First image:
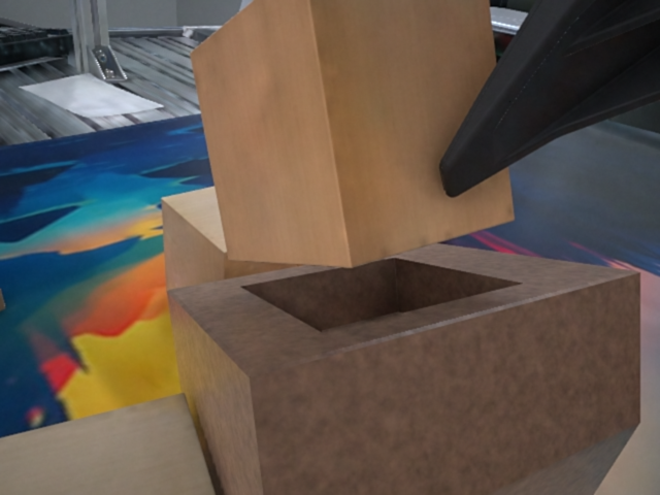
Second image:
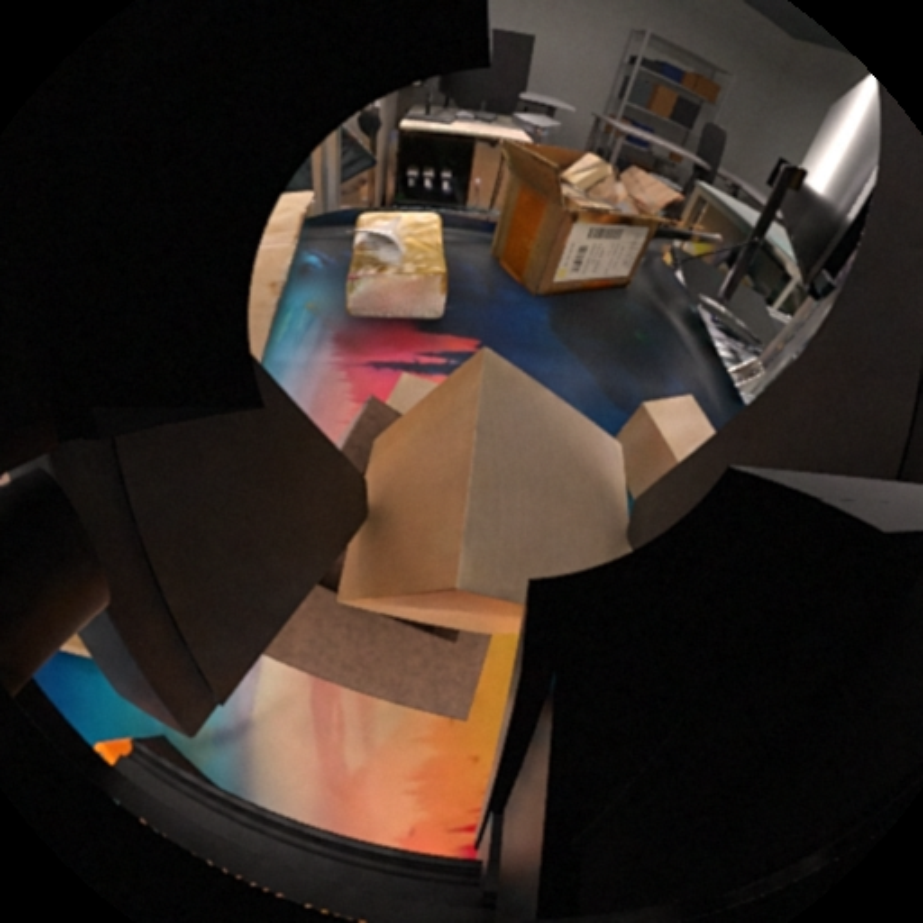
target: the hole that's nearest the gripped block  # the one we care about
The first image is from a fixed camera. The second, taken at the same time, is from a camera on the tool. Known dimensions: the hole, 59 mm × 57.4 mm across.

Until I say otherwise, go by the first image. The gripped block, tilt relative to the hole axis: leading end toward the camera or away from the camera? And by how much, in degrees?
toward, 1 degree
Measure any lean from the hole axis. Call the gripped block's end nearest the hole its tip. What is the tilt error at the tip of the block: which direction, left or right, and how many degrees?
Right, 4°
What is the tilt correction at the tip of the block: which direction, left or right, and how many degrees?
Left, 4°
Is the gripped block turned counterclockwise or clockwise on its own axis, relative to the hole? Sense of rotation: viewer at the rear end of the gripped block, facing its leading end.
counterclockwise
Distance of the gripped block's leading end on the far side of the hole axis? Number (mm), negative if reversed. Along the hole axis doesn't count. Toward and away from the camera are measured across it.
0
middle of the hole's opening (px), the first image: (368, 285)
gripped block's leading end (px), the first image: (364, 241)
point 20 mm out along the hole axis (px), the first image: (362, 214)
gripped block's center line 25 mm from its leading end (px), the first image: (350, 152)
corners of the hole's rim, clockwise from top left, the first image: (239, 286), (394, 257), (523, 283), (322, 332)
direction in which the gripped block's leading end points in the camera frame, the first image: [0.16, 0.98, 0.12]
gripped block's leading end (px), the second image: (431, 541)
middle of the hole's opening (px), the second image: (414, 546)
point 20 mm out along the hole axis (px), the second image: (441, 537)
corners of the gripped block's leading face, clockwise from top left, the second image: (374, 439), (499, 496), (486, 633), (336, 601)
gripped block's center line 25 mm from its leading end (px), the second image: (476, 526)
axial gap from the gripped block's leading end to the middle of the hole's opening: 12 mm
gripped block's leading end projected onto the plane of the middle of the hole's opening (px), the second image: (415, 546)
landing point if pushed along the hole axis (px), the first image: (367, 284)
